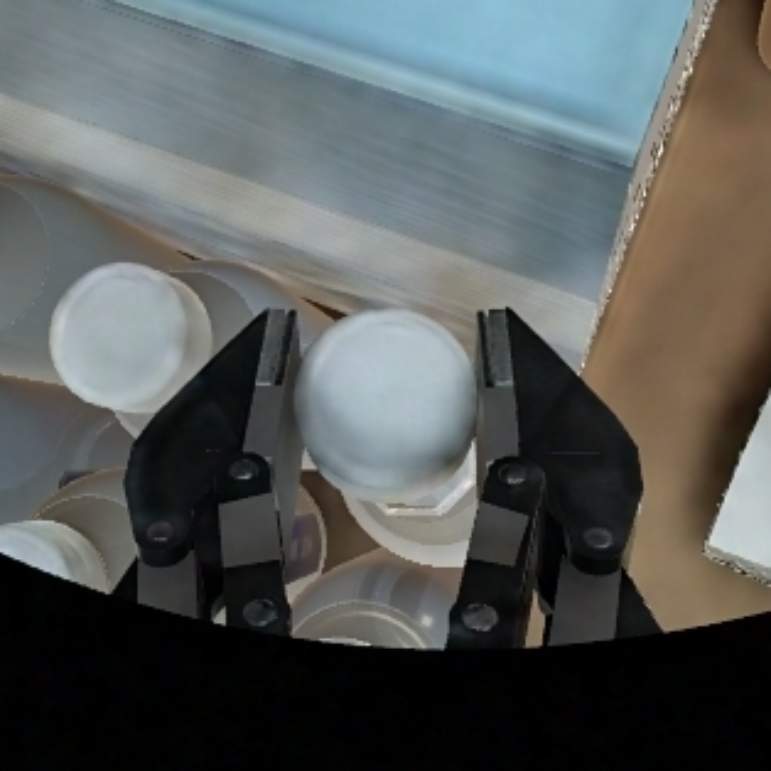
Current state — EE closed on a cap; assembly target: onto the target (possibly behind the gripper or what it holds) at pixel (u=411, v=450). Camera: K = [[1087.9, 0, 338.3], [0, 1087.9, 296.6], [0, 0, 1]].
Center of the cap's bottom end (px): (387, 415)
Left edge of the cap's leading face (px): (299, 413)
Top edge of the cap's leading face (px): (387, 330)
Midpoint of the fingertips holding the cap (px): (388, 374)
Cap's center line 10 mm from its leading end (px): (386, 403)
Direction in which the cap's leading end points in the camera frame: [0.07, 0.31, 0.95]
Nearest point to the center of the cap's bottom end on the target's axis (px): (398, 449)
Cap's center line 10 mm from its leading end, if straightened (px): (379, 412)

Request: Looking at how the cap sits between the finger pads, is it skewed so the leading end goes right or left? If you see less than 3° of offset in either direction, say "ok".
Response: ok

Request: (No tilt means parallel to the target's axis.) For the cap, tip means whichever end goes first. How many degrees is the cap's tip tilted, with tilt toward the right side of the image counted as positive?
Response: -7°

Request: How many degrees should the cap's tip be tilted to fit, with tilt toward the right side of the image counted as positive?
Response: 7°

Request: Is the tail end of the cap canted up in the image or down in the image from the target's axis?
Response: Up

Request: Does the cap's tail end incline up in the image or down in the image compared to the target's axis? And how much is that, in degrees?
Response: 9° up

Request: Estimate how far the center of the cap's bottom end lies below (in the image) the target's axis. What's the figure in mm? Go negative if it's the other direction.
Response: -6
